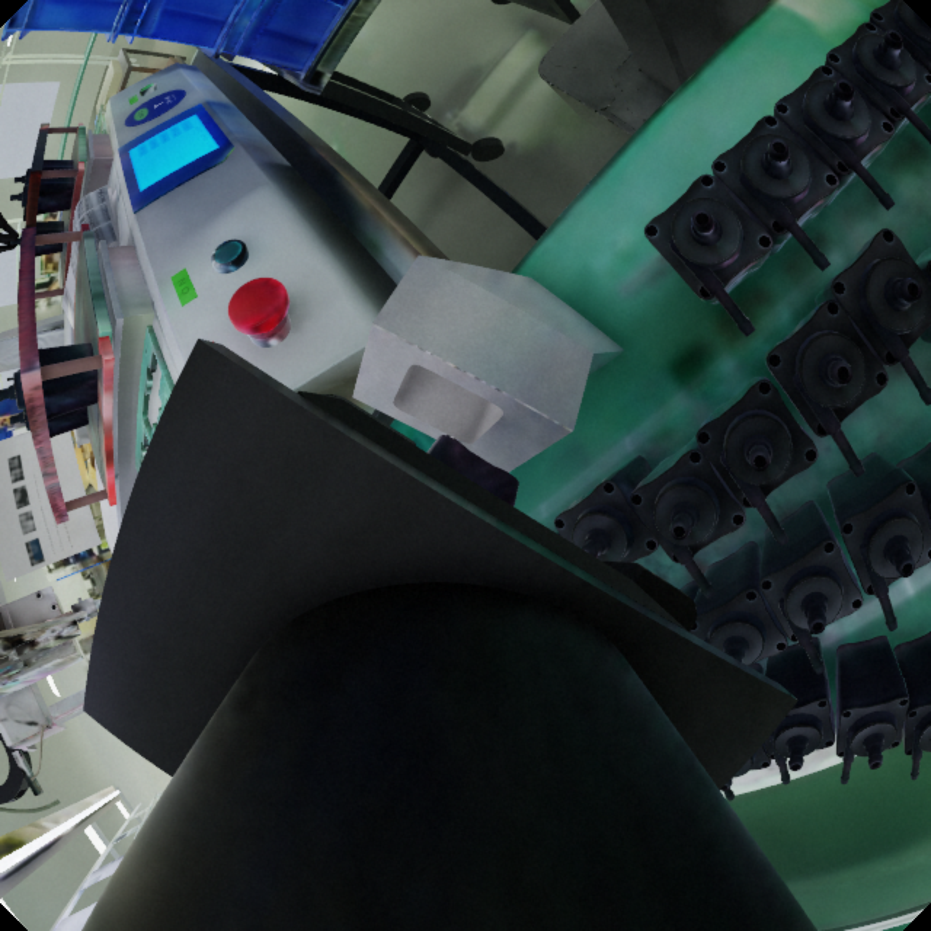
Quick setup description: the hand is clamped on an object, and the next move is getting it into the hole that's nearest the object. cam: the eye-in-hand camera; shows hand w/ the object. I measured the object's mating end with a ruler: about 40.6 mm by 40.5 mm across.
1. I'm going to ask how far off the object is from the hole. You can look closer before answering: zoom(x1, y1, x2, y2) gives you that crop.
zoom(330, 220, 710, 600)
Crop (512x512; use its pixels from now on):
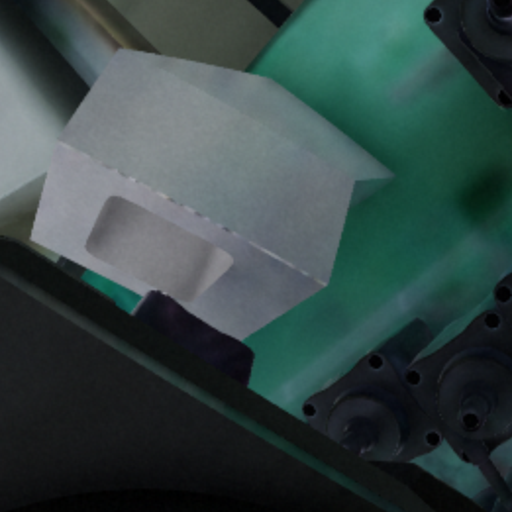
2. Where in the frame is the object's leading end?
(177, 356)
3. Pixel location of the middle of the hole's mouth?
(154, 254)
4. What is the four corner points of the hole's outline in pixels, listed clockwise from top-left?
(110, 190), (239, 258), (189, 305), (81, 250)
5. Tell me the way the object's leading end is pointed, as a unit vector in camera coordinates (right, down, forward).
[0.29, -0.60, 0.75]
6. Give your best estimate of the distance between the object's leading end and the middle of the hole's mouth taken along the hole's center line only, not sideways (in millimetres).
29.9
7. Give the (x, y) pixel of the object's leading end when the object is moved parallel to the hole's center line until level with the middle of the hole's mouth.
(209, 277)
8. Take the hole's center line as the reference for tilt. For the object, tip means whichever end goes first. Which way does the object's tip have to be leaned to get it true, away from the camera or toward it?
Toward
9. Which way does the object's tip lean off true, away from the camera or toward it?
Away
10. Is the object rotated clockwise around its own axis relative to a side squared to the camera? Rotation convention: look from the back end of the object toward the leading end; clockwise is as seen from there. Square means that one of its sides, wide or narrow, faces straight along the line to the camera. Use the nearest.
yes
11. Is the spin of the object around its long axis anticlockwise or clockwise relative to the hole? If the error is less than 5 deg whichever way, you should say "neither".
neither
